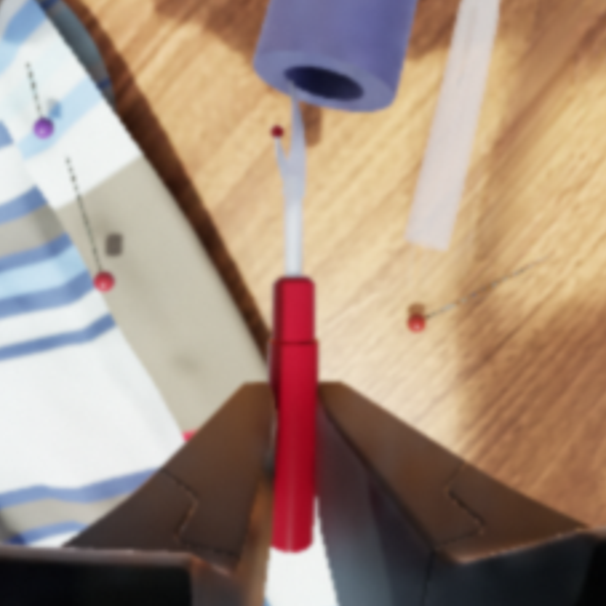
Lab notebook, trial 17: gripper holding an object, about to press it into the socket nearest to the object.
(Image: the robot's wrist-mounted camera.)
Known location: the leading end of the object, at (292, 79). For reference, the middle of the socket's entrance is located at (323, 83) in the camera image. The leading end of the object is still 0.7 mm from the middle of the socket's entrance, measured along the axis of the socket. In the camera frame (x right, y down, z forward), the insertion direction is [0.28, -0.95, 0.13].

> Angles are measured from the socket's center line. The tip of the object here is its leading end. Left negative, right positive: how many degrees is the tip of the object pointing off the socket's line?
-16°
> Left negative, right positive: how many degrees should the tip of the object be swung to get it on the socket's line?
16°
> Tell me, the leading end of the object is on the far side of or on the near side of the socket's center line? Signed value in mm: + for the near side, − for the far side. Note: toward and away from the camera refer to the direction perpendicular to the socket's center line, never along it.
0
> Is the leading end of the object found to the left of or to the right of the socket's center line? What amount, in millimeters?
left, 4 mm
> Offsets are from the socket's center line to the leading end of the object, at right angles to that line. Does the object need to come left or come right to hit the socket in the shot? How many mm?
Right, 4 mm
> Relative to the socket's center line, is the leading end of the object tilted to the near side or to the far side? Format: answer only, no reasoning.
near side
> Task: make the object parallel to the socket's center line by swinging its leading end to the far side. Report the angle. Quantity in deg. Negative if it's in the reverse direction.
+9
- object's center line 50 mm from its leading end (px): (294, 431)
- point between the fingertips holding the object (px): (285, 415)
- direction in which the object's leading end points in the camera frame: [-0.01, -1.00, 0.01]
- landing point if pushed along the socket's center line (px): (293, 74)
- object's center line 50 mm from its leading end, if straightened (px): (194, 428)
